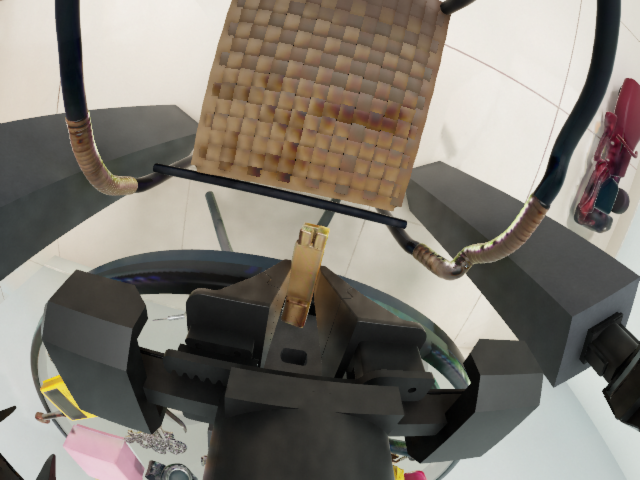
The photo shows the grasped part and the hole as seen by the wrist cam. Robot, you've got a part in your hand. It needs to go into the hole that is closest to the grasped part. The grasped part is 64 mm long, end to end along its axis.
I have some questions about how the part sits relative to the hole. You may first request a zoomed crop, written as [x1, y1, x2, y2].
[190, 220, 370, 400]
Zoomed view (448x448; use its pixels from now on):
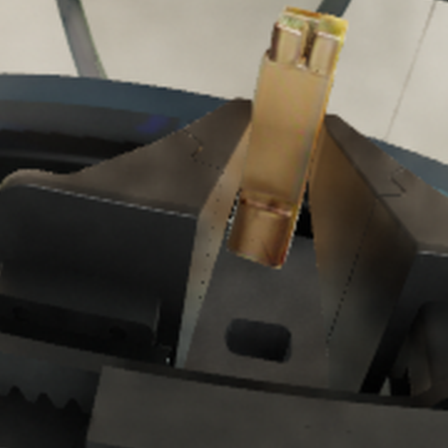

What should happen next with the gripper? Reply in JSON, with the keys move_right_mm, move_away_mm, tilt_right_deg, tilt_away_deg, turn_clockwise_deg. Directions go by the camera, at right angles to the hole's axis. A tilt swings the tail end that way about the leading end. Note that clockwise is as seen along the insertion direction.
{"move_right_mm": 5.8, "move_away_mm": 1.7, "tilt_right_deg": 0, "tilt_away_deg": 5, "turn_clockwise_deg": 0}

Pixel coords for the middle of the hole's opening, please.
(258, 339)

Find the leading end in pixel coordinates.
(257, 250)

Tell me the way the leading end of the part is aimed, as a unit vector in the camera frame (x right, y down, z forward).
[-0.22, 0.86, 0.46]

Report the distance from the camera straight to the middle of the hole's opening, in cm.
21.9 cm

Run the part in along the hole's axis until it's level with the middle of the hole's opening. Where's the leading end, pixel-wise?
(236, 338)
